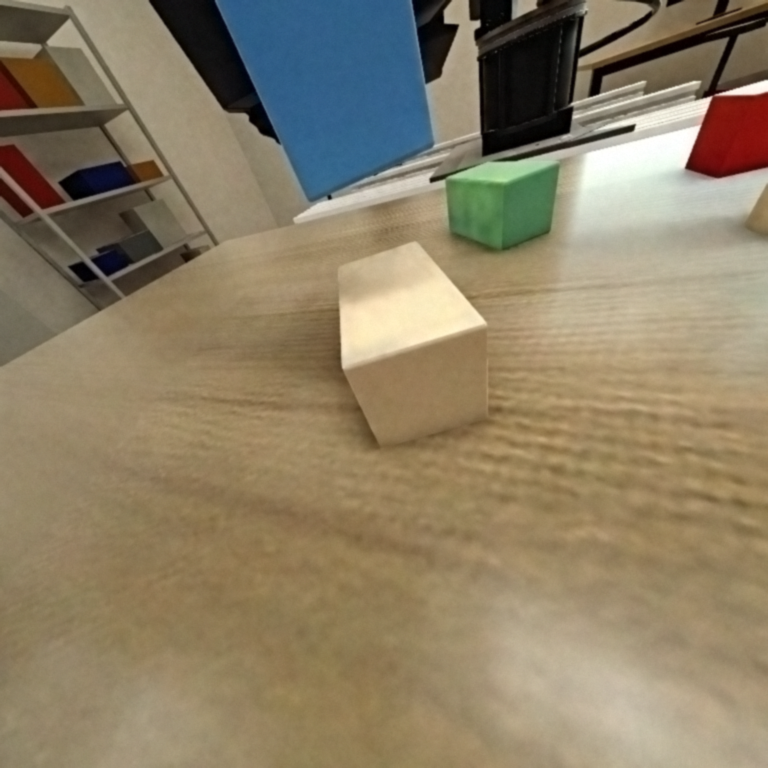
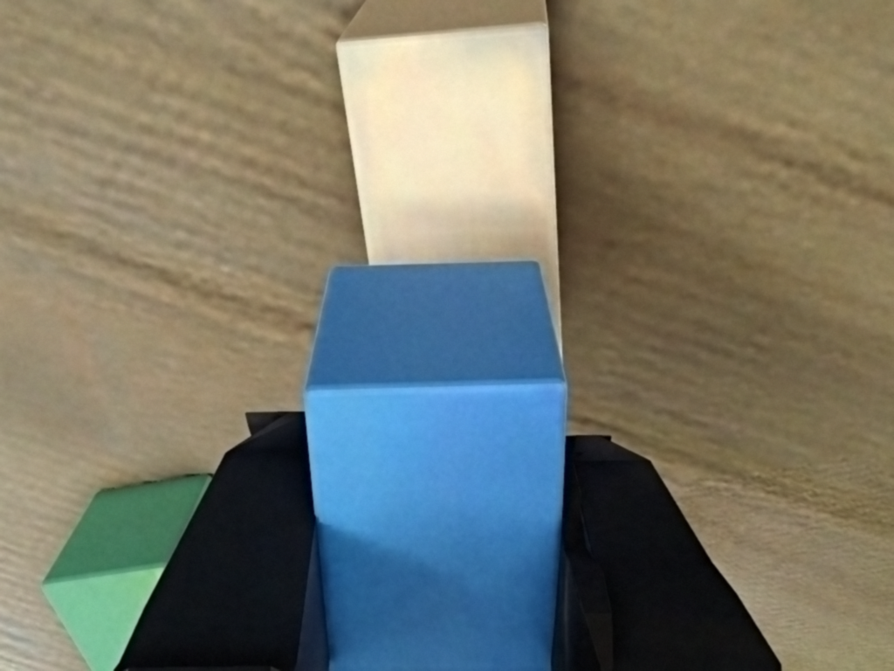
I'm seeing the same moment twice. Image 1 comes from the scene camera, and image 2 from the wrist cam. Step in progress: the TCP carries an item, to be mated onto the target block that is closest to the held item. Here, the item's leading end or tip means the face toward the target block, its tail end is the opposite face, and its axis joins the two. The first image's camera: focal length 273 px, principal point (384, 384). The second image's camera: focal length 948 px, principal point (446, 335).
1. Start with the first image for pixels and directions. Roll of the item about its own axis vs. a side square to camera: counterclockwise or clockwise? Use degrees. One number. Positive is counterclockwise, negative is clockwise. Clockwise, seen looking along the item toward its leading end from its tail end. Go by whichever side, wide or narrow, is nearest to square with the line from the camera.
-2

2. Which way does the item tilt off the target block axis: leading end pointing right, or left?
right

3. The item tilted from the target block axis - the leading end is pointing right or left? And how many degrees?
right, 5°

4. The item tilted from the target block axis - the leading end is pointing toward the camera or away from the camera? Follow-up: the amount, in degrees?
0°

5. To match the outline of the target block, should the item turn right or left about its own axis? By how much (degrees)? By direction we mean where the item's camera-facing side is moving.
right, 5°

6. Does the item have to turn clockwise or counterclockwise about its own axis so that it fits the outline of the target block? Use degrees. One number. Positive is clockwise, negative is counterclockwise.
-5

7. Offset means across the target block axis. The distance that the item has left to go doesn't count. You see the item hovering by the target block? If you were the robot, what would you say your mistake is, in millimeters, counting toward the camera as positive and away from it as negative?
-22 mm

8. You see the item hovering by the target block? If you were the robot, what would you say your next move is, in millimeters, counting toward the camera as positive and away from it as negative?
+22 mm
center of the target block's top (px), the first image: (389, 285)
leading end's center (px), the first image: (365, 165)
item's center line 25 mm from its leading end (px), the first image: (321, 23)
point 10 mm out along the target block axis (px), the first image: (379, 247)
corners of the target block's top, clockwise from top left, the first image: (336, 265), (417, 239), (491, 321), (339, 367)
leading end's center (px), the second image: (442, 446)
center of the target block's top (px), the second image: (459, 233)
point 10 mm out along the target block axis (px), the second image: (455, 261)
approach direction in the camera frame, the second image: [0.07, -0.50, 0.86]
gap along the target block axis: 25 mm
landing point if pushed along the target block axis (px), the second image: (453, 354)
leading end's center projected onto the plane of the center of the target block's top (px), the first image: (388, 257)
